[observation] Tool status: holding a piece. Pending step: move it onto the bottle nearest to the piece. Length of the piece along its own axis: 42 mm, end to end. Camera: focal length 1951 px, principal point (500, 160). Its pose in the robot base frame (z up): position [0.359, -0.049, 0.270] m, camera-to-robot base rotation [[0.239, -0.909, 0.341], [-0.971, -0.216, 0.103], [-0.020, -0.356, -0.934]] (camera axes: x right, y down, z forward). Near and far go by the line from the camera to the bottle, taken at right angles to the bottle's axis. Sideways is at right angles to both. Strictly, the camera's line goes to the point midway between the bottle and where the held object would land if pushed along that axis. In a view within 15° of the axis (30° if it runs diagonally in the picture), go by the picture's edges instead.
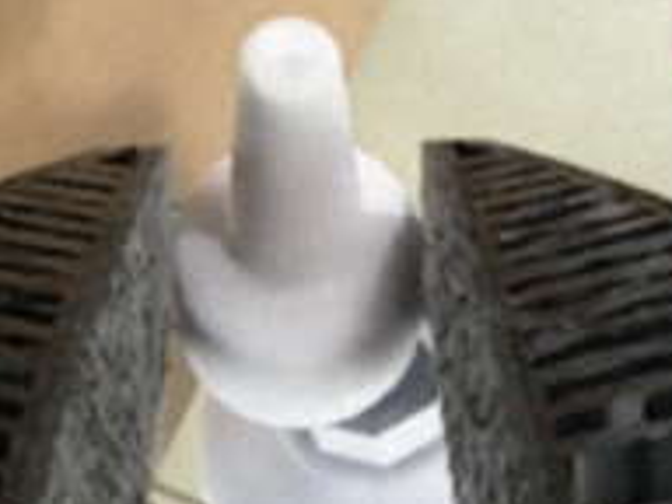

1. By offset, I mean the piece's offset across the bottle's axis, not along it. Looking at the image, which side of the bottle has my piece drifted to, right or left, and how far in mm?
Left, 3.9 mm

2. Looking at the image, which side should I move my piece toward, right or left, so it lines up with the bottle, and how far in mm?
Right, 3.9 mm

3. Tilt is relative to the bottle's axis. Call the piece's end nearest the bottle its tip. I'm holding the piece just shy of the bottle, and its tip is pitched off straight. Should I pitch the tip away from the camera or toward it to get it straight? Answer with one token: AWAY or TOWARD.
AWAY

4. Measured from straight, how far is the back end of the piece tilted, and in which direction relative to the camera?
3.6°, away from the camera

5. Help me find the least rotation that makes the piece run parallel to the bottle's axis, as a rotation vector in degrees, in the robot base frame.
[-4, -7, 0]

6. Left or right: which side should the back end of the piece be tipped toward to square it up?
Left

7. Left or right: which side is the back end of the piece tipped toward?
Right

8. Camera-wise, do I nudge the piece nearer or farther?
nearer

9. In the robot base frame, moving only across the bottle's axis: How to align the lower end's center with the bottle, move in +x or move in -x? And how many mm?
0.2 mm -x

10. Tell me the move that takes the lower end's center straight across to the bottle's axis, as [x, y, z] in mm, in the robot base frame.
[-0.2, -4.9, 0.0]

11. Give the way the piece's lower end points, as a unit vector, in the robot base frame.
[-0.12, 0.07, -0.99]

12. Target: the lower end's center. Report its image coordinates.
(300, 316)

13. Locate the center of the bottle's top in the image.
(364, 348)

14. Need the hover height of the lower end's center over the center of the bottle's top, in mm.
4.8

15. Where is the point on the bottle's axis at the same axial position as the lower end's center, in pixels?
(359, 333)

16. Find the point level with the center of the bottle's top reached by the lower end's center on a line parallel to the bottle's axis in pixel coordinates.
(307, 332)
